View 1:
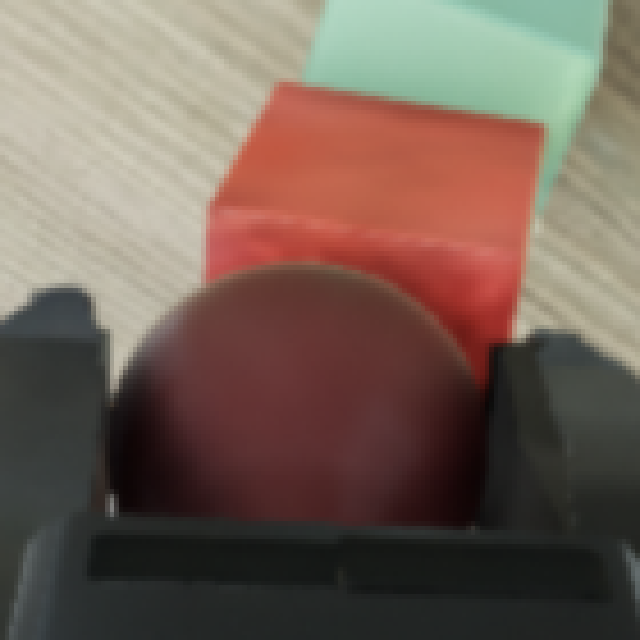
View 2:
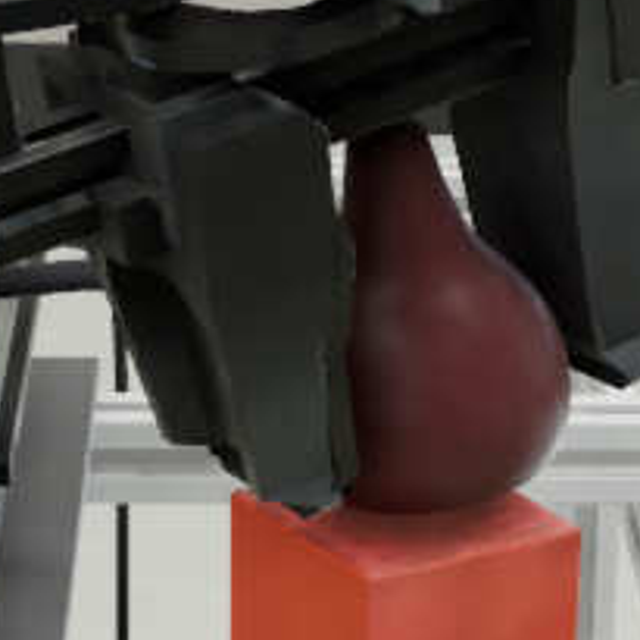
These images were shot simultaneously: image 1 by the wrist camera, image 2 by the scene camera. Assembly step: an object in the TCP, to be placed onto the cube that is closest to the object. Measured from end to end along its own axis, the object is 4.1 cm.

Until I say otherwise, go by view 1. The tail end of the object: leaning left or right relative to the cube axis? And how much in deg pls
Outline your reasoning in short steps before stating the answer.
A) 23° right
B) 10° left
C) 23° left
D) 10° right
Leading end at x=301, y=392
10 mm back along its center line: x=299, y=459
If it were straight, that would be at x=278, y=456
The difference has a component of 20.9 px right
At about 11.62 px/mm, that's 20.9 / 11.62 = 1.8 mm
Its tail end leans asin(1.8 / 10) = 10° that way, so its leading end points left
=> D
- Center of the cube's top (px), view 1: x=351, y=368
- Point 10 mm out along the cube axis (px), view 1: x=331, y=428
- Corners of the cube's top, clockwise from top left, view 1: x=204, y=197, x=533, y=260, x=481, y=520, x=188, y=464
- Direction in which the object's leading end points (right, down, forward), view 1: [-0.07, -0.59, 0.80]
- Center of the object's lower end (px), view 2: x=434, y=459
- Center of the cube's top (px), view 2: x=406, y=508
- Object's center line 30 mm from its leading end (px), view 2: x=397, y=211
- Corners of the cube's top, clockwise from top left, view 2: x=227, y=489, x=447, y=448, x=589, y=527, x=360, y=575
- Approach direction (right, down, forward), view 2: [-0.02, 0.93, 0.37]
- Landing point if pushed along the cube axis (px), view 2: x=433, y=502
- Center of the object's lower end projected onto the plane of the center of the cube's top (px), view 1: x=312, y=362
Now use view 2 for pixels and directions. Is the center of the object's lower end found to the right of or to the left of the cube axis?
Right
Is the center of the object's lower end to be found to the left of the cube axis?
No
